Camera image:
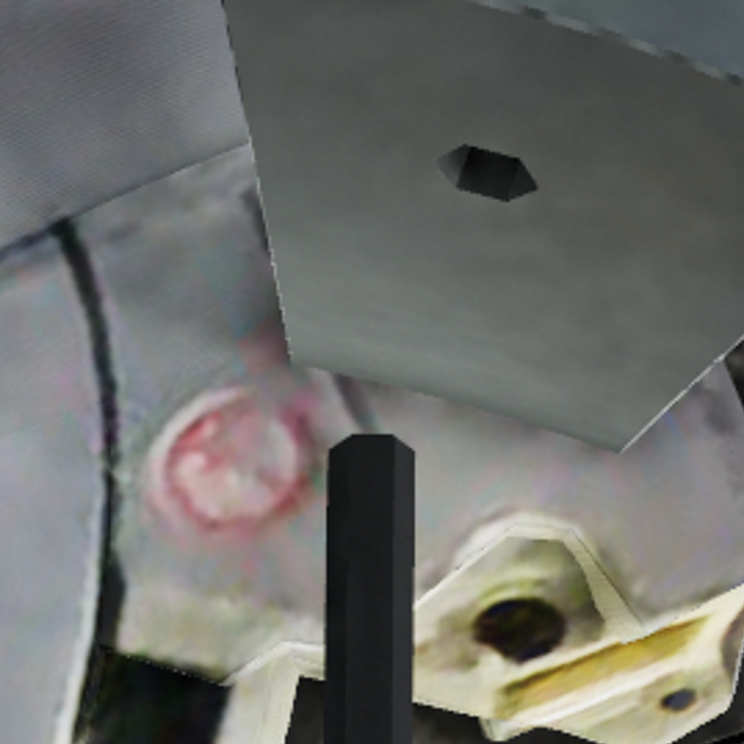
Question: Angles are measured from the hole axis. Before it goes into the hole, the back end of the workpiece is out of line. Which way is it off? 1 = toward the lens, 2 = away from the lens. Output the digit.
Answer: 1
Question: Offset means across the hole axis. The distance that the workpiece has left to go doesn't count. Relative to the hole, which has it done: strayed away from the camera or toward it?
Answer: away
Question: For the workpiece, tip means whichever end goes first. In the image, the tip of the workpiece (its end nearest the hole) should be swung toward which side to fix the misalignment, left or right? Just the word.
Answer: right
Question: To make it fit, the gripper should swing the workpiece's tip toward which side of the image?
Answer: Right
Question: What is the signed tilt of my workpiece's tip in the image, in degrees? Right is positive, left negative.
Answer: -14°
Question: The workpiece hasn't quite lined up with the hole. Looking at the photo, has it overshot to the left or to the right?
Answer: It has overshot to the left.
